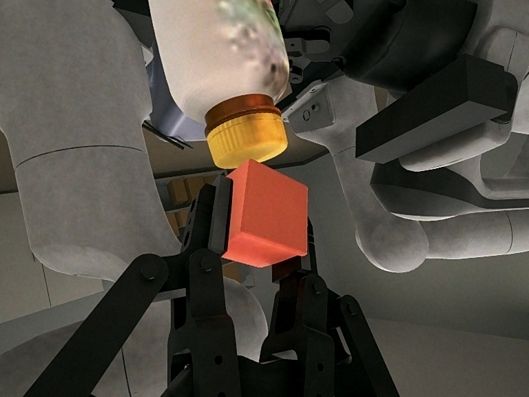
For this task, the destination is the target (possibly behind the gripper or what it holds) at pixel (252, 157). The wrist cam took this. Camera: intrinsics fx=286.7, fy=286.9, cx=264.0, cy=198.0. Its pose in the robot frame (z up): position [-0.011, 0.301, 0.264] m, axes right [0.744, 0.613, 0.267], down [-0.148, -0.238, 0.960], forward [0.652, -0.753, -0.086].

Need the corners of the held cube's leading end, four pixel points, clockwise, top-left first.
[211, 186], [250, 156], [308, 186], [265, 208]
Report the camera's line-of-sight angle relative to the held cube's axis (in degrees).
59.5
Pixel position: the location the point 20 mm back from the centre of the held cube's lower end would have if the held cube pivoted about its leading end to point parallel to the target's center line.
[269, 224]
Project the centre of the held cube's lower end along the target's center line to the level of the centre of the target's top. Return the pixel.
[250, 158]
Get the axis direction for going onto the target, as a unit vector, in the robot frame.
[0.00, 0.00, -1.00]
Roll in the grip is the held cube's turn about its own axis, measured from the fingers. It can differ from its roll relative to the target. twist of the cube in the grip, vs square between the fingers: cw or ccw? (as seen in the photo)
cw
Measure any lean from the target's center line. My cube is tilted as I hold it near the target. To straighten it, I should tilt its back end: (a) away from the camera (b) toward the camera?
a
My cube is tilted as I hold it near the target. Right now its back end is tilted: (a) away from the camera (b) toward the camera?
b
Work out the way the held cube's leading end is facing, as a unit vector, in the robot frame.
[0.50, -0.10, -0.86]
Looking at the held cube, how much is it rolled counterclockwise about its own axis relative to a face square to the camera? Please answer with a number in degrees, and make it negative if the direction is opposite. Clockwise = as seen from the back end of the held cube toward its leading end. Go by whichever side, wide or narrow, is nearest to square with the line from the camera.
-33.2
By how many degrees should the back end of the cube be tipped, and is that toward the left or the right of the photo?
18.2°, toward the right.
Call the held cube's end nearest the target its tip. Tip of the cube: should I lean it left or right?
Left.
